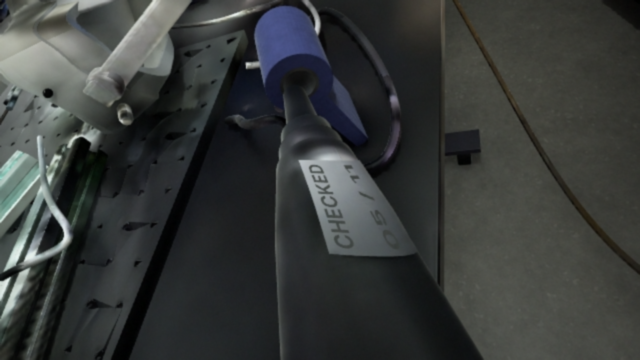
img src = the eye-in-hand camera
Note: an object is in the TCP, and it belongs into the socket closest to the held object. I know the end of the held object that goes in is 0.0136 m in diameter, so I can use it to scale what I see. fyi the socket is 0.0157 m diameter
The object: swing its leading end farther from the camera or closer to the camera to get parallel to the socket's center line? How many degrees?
4° closer
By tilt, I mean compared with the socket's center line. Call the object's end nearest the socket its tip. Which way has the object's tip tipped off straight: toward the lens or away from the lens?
Away from the lens, by 4°.
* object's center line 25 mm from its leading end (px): [304, 129]
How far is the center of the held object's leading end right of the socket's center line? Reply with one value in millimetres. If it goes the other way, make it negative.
-3.5
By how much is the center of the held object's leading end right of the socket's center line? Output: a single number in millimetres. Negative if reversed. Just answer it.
-3.5
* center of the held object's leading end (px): [294, 94]
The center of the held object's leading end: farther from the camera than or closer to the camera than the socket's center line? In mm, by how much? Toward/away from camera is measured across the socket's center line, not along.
7.3 mm closer
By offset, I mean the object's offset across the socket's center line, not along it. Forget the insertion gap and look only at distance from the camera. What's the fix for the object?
Move it away from the camera.
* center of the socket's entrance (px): [299, 84]
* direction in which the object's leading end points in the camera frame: [-0.21, -0.70, 0.69]
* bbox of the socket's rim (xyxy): [283, 70, 315, 98]
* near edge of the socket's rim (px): [295, 71]
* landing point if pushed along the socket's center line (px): [288, 74]
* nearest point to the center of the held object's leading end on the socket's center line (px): [305, 105]
